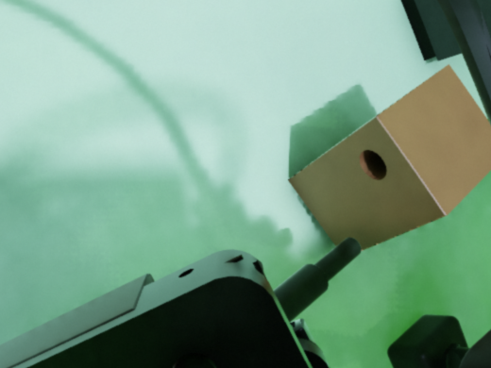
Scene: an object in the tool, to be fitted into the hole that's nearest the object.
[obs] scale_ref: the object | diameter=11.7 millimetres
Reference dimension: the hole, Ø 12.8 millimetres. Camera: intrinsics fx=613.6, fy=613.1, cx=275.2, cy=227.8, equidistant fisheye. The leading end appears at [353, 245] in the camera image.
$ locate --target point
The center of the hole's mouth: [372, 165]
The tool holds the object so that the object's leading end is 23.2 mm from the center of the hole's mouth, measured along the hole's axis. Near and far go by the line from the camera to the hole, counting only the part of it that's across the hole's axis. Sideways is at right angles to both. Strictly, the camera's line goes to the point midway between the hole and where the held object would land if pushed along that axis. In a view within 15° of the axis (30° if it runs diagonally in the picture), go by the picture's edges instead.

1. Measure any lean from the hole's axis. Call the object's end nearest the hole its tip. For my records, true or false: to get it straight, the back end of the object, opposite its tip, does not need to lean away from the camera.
False
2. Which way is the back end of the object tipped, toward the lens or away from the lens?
Toward the lens
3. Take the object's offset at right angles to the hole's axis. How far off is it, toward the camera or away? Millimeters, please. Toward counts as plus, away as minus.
-10.6 mm
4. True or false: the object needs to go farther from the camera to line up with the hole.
False
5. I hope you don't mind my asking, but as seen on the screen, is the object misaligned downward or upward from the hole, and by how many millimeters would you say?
Downward, 18.2 mm
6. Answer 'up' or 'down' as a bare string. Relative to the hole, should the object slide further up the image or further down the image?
up
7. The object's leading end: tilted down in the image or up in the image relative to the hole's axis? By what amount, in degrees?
1 degree down
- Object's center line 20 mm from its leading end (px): [320, 273]
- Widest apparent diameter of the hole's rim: 34 px
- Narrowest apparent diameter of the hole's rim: 22 px
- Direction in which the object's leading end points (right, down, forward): [0.66, -0.48, 0.58]
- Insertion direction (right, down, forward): [0.69, -0.54, 0.49]
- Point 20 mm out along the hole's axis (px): [339, 191]
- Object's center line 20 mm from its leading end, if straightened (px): [318, 276]
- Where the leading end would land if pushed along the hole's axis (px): [390, 212]
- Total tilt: 6 degrees
